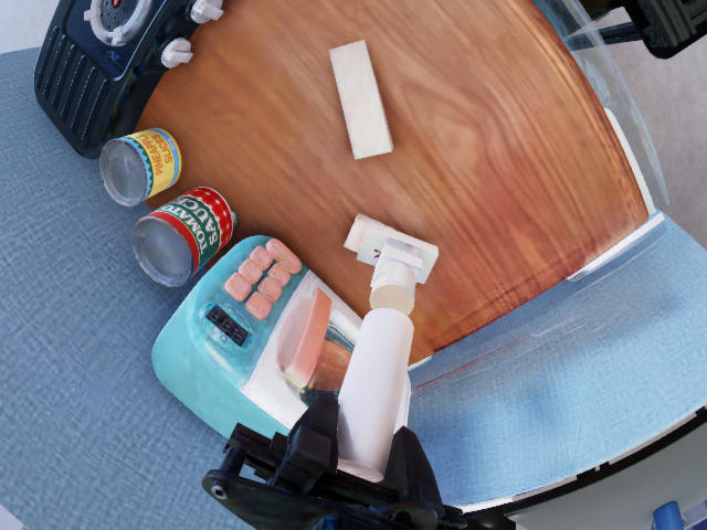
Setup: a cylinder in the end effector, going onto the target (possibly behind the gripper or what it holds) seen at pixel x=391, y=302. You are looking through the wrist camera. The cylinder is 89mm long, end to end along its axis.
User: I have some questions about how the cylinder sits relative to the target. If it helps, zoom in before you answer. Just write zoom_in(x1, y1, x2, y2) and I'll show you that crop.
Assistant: zoom_in(260, 250, 540, 530)
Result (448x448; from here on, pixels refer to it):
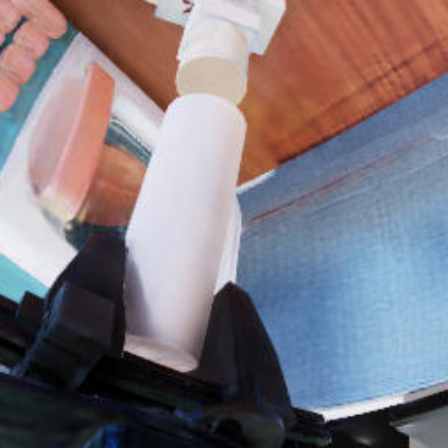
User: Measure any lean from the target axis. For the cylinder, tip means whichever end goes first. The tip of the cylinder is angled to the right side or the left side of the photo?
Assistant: It is angled to the right side.
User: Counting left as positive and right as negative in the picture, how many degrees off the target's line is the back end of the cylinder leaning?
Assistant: 4°
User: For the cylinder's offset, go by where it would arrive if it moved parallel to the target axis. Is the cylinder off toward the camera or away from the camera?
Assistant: toward the camera
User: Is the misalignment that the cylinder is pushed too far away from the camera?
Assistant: No
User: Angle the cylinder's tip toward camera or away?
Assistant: away
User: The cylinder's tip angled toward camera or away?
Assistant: toward
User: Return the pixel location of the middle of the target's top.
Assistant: [211, 85]
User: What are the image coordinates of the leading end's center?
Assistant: [205, 122]
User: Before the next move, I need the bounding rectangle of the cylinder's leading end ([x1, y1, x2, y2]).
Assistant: [166, 92, 246, 148]
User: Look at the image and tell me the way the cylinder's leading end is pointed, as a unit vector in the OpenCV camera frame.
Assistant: [0.25, -0.60, 0.76]
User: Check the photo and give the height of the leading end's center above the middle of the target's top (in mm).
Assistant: 30
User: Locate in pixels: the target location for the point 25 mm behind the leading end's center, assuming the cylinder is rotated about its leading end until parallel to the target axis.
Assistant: [198, 169]
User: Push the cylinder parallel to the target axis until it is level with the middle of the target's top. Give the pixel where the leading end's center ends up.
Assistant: [212, 76]
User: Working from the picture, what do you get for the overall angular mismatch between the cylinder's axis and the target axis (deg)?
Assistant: 10
